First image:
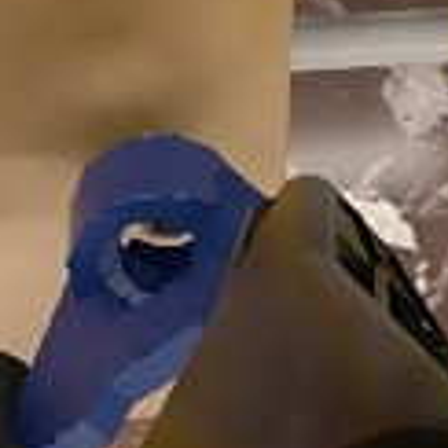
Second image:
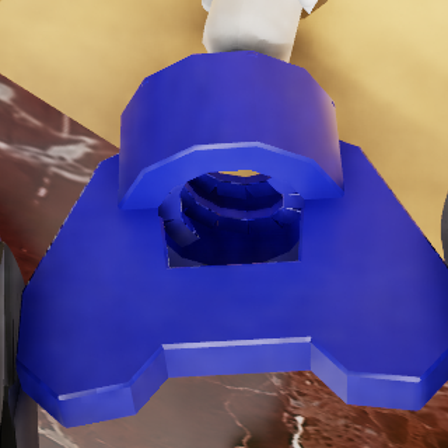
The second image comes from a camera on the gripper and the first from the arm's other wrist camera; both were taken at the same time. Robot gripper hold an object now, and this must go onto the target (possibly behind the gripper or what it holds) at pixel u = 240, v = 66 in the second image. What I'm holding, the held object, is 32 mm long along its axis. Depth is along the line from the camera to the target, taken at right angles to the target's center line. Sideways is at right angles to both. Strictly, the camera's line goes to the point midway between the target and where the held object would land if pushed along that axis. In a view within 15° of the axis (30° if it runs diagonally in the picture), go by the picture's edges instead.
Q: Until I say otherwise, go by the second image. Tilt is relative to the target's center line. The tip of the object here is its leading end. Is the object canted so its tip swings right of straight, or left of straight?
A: Left
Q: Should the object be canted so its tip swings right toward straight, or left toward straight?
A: Right
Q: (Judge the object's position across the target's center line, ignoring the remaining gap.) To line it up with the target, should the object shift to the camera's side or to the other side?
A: the camera's side
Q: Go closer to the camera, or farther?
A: Closer.
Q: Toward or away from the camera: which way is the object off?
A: Away from the camera
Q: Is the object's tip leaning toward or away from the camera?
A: It's leaning away from the camera.
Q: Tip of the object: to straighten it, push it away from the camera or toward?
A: Toward
